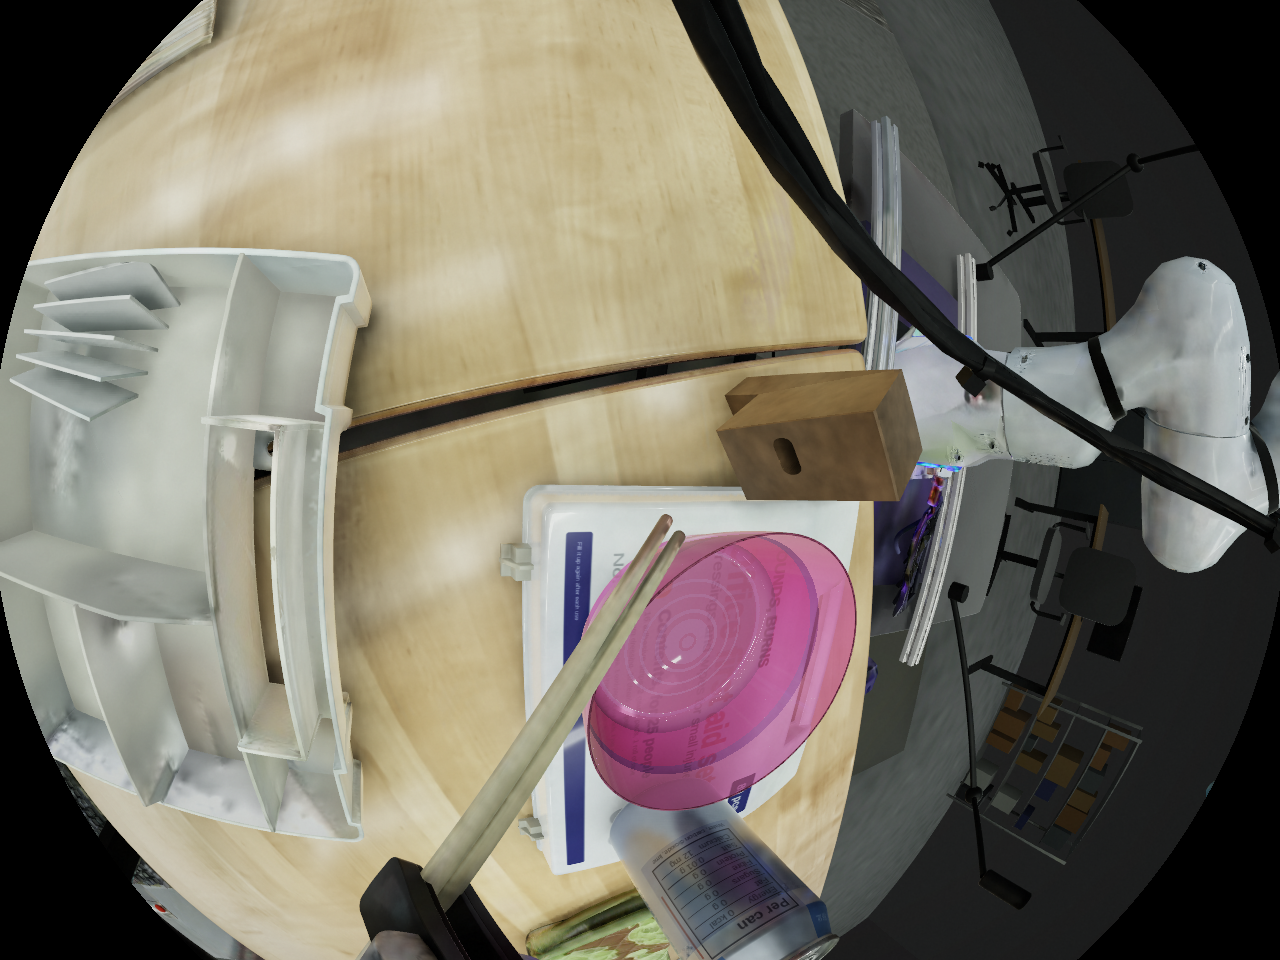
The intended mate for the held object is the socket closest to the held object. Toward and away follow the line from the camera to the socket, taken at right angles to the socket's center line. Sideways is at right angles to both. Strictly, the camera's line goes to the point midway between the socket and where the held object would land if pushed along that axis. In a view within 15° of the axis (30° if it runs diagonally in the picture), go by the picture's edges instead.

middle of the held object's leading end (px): (675, 524)
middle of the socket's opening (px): (787, 456)
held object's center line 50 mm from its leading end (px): (580, 676)
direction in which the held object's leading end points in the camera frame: [0.49, -0.69, 0.54]
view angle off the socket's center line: 43.7°
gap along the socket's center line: 52 mm
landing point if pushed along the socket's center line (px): (767, 435)
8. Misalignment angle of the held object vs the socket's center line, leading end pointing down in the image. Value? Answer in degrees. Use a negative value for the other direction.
-13.7
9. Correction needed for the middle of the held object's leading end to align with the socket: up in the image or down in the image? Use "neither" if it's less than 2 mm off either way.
down
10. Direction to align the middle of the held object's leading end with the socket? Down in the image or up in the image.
down
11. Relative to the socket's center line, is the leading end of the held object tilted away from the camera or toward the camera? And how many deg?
away, 0.3°
